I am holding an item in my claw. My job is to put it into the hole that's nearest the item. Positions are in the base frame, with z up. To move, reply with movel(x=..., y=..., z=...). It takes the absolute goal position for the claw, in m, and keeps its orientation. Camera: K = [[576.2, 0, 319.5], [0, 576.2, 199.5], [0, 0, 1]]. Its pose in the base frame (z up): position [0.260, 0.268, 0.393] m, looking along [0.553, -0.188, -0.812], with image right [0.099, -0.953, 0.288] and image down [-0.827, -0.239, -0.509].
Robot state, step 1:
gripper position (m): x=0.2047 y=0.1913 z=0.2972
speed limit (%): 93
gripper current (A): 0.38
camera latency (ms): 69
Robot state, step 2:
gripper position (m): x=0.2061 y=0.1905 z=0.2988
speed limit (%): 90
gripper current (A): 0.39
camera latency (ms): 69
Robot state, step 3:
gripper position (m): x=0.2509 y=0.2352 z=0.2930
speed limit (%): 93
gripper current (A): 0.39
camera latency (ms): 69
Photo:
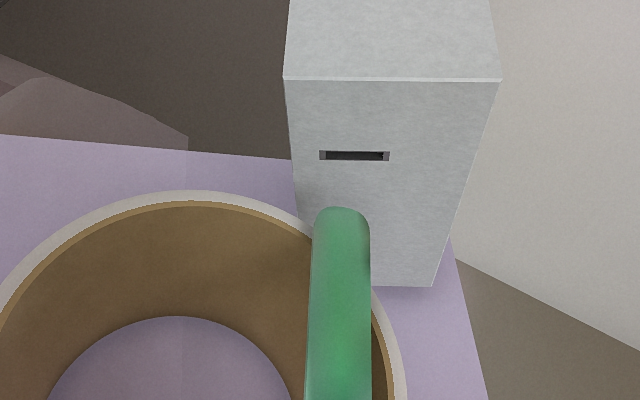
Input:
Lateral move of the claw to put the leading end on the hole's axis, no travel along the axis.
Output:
movel(x=0.2511, y=0.2324, z=0.2935)
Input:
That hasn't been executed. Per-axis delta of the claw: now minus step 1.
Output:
x=0.0462 y=0.0439 z=-0.0042
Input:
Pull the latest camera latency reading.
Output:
69 ms
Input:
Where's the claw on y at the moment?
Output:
0.2352 m
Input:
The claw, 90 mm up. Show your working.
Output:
Now at x=0.2509 y=0.2352 z=0.2930
Move by x=0.0000 y=0.0000 z=0.0900
x: 0.2509 + 0.0000 = 0.2509
y: 0.2352 + 0.0000 = 0.2352
z: 0.2930 + 0.0900 = 0.3830
Answer: movel(x=0.2509, y=0.2352, z=0.3830)
